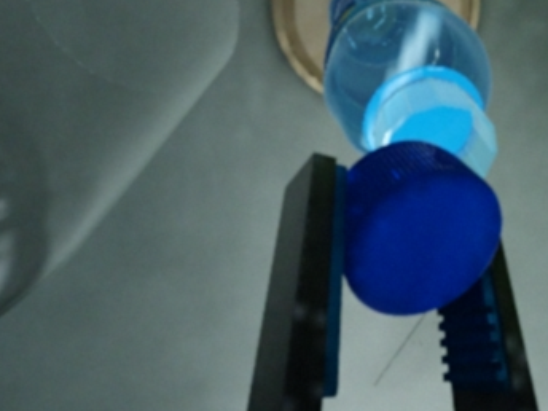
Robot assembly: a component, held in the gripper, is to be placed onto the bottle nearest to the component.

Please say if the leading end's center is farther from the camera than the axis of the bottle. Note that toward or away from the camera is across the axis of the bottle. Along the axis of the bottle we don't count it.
yes

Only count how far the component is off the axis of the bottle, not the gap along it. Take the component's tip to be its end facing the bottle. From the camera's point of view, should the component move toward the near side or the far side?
Toward the near side.

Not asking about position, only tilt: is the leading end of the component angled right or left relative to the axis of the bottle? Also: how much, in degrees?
left, 15°

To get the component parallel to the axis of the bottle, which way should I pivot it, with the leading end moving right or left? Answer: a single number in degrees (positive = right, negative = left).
+15

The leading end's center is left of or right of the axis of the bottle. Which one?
left

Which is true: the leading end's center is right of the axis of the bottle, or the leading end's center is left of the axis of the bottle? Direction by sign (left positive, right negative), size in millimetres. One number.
+15.3

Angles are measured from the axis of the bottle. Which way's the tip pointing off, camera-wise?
Away from the camera.

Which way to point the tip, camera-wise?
Toward the camera.

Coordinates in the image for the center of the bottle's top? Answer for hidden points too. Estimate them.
(438, 156)

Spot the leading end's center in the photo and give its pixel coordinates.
(399, 205)

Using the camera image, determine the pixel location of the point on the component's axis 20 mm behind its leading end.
(431, 250)

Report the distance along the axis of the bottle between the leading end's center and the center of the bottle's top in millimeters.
9.8 mm

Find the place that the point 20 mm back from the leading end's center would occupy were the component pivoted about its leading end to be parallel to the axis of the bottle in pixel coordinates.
(412, 261)

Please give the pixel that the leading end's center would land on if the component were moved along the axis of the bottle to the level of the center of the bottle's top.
(394, 184)
